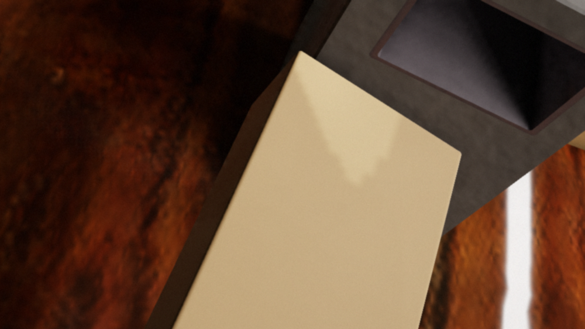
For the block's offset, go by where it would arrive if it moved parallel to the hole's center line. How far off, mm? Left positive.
15.5 mm

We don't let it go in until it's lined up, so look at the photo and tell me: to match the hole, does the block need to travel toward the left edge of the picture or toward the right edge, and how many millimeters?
Toward the right edge, 15.5 mm

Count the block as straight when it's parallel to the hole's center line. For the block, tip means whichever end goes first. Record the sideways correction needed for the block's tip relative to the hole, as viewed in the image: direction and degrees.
Left, 2.9°

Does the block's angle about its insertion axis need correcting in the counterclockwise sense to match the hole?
Yes.
